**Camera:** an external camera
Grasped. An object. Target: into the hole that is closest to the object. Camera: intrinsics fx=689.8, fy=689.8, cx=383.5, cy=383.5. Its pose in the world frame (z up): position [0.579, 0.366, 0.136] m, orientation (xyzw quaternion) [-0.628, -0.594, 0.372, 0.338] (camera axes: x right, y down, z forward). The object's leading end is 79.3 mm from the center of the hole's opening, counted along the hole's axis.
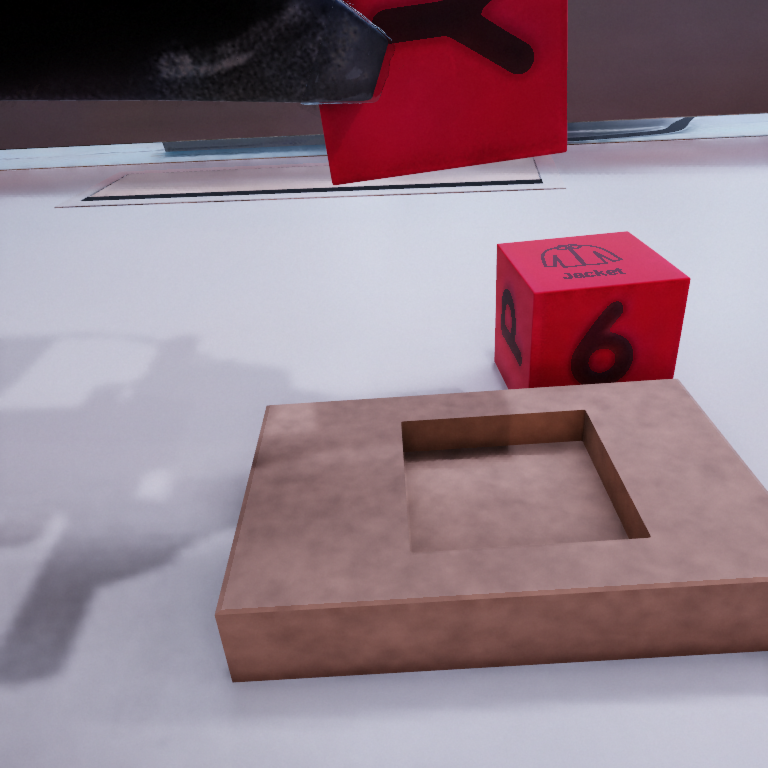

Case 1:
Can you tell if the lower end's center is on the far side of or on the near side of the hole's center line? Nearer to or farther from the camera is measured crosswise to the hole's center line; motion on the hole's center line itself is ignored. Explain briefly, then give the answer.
Lower end at (436, 145), hole at (509, 471)
Gap along the axis ≈ 79.3 mm
Pushed straight in, it lands at (443, 418)
Its miss has a component of 52.3 px to the far side
Scale that way ≈ 2.02 px/mm
Offset = 52.3 / 2.02 = 25.9 mm
Answer: Far side
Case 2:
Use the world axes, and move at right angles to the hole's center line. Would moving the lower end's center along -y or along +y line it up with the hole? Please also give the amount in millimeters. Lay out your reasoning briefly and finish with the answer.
Move right ≈ 18.3 mm, along [0.13, 0.99, 0.00]
Move to the far side ≈ -25.8 mm, along [-0.99, 0.13, 0.00]
y: 18.3 × 0.99 + -25.8 × 0.13 = 14.8 mm
Answer: +y, 14.8 mm
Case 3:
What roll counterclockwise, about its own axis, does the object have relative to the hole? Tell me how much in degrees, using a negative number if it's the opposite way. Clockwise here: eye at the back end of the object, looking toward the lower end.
1
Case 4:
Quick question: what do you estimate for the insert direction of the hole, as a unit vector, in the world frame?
[0.00, 0.00, -1.00]
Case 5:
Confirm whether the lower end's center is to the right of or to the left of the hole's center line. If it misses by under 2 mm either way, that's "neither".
Left
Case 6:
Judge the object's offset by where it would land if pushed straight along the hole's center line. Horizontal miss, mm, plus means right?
-18.3 mm
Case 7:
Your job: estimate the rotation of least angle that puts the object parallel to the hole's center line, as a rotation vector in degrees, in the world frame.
[-4, -1, 0]
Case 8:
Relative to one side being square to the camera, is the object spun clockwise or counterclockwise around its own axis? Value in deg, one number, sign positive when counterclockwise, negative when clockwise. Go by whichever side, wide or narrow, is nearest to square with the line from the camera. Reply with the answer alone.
5
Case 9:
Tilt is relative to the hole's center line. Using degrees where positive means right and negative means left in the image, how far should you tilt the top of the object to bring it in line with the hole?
4°
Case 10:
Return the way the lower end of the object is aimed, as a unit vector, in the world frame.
[-0.01, 0.06, -1.00]
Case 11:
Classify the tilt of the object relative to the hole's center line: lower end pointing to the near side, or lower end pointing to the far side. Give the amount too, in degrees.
Far side, 1 degree
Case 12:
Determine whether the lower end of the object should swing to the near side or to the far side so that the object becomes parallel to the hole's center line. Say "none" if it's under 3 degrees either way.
none
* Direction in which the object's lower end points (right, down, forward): [0.13, 0.85, 0.51]
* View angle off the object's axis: 78 degrees
